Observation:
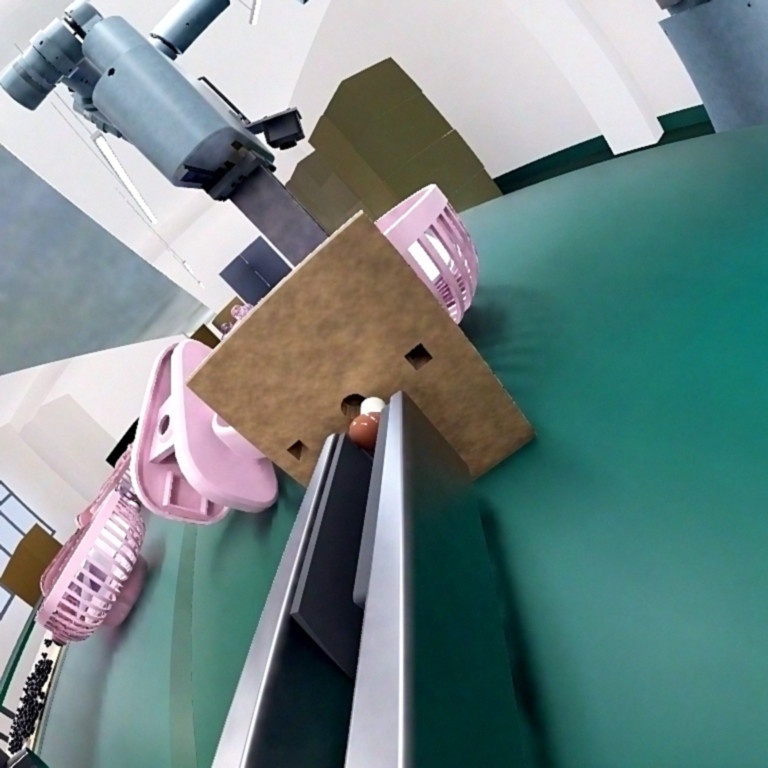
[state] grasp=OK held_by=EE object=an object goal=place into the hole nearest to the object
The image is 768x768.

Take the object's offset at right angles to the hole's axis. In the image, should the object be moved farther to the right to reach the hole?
No

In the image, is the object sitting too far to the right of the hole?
Yes

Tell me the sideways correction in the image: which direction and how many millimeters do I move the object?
Left, 4.9 mm

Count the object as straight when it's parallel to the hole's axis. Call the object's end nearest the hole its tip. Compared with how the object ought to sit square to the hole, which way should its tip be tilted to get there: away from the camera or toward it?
Away from the camera
